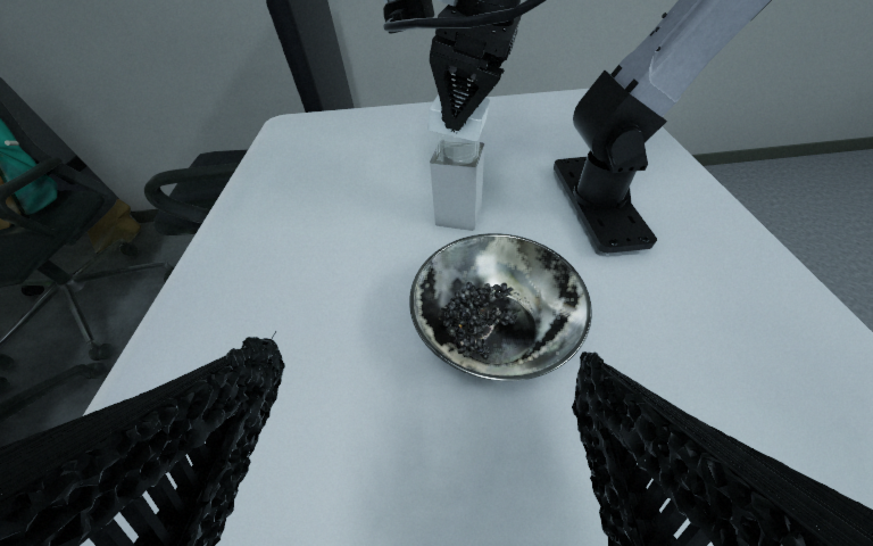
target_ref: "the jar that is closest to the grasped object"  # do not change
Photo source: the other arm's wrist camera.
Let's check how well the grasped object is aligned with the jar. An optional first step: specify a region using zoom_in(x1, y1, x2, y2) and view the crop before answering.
zoom_in(410, 60, 530, 180)
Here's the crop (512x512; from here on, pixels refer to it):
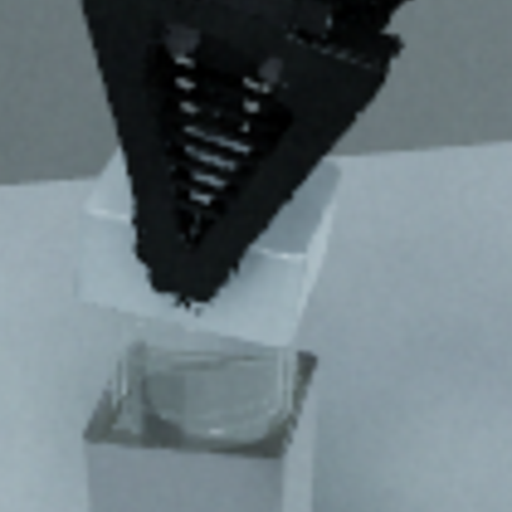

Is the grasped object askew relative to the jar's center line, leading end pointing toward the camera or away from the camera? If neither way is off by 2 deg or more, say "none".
none

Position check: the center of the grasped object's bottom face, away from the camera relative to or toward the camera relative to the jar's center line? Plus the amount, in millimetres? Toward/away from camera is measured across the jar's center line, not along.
Hard to tell from this view: somewhere between 0 mm and 12 mm away. I'd look again from closer, or from another side.

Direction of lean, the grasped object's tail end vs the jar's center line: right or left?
Right

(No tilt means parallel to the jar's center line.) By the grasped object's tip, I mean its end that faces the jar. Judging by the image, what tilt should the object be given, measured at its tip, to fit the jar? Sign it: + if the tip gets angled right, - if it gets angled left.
9.3°

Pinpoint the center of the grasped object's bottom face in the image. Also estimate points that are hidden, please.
(203, 274)

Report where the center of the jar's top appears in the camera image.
(202, 327)

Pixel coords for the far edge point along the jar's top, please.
(201, 283)

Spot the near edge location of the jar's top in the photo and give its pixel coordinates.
(202, 376)

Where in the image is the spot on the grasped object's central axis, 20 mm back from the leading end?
(214, 200)

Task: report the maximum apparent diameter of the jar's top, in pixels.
182 px

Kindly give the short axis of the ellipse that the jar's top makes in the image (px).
90 px

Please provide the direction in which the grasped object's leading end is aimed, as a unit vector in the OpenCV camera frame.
[-0.10, 0.63, 0.77]

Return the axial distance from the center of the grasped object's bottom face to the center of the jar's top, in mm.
14 mm

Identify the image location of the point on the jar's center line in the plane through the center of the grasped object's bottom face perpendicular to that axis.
(201, 280)

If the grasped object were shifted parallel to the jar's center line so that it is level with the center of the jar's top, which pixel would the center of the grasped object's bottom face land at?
(203, 321)
